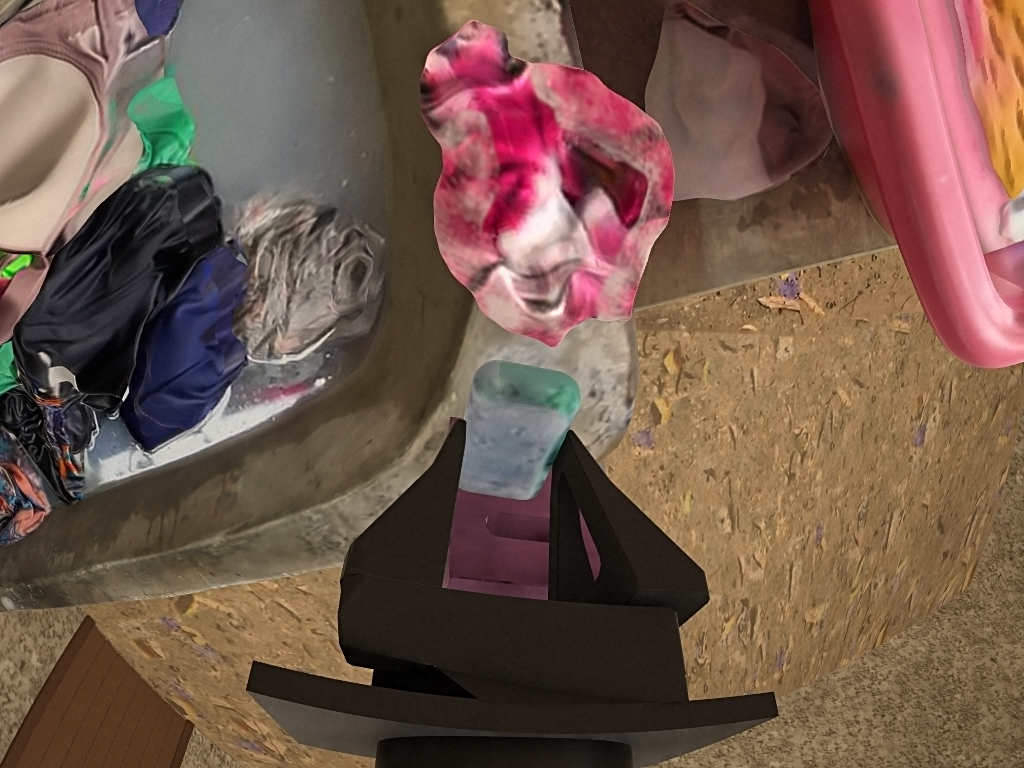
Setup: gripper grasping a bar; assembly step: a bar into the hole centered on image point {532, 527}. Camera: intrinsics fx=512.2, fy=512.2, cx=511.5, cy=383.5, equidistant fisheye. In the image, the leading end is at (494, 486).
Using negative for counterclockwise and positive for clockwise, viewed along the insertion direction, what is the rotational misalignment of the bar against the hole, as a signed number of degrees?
+3°

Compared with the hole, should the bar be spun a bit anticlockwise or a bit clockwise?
anticlockwise

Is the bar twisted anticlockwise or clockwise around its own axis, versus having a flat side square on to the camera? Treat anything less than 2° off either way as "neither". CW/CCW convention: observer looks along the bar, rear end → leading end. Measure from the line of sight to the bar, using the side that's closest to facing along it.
anticlockwise

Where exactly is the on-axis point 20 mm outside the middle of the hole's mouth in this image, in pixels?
(545, 487)

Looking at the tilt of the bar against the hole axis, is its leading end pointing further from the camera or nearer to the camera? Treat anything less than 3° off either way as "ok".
further

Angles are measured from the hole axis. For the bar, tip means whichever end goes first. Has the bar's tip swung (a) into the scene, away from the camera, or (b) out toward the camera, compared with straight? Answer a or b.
a

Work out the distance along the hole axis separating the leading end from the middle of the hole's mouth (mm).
13.9 mm

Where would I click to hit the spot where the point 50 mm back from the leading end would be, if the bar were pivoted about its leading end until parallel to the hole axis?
(524, 367)

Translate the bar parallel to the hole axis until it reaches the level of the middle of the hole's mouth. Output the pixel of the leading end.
(486, 515)

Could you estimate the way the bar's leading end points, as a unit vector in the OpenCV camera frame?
[-0.21, 0.69, 0.69]
